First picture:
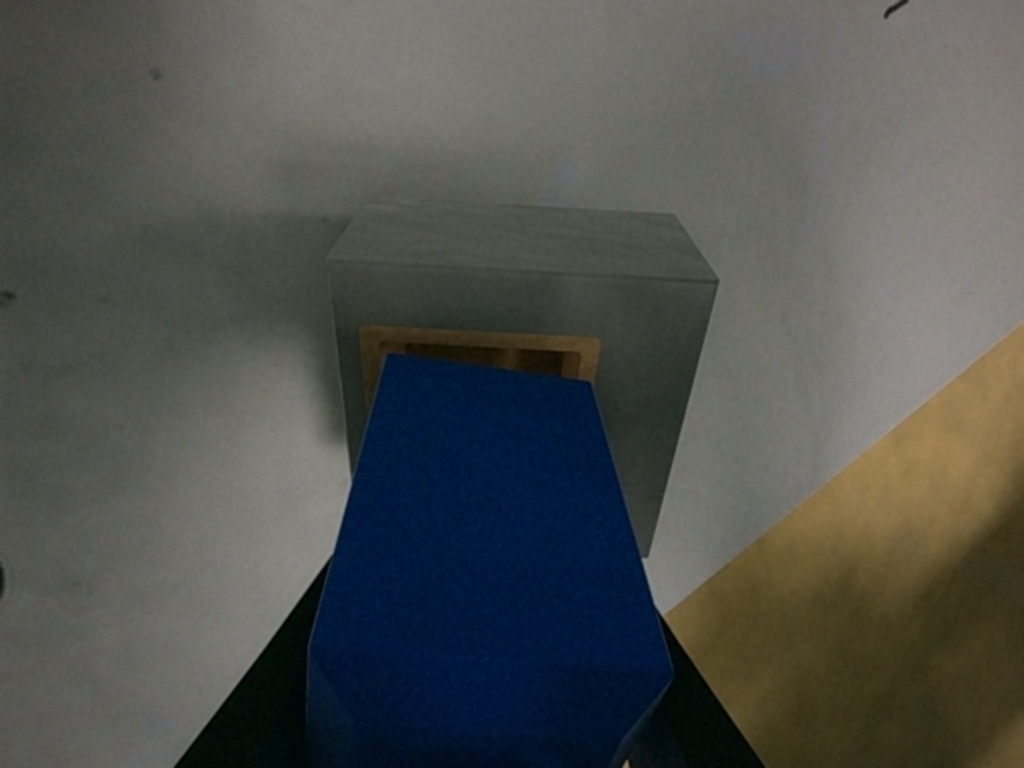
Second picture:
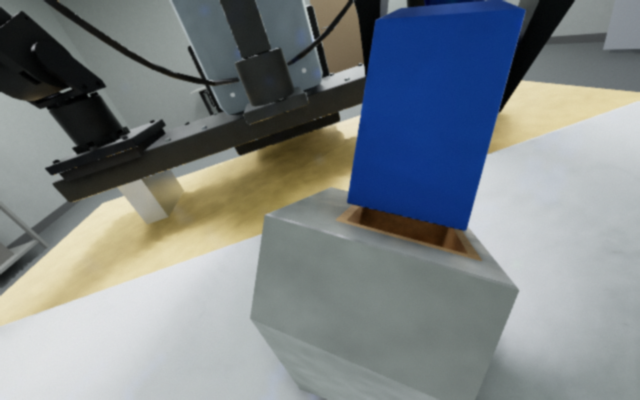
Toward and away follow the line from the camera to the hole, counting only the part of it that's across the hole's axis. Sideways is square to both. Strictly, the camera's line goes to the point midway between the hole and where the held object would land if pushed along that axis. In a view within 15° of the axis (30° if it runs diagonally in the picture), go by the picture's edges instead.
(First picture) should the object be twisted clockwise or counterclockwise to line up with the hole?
counterclockwise
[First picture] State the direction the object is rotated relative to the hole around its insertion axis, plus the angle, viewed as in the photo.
clockwise, 7.9°
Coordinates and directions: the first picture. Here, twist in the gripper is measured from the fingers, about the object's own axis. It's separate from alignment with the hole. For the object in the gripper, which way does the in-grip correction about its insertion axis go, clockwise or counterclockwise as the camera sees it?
counterclockwise
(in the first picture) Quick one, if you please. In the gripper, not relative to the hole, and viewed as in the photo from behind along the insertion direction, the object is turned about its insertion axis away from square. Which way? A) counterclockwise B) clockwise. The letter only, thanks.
B
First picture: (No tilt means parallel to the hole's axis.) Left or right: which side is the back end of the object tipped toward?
Right
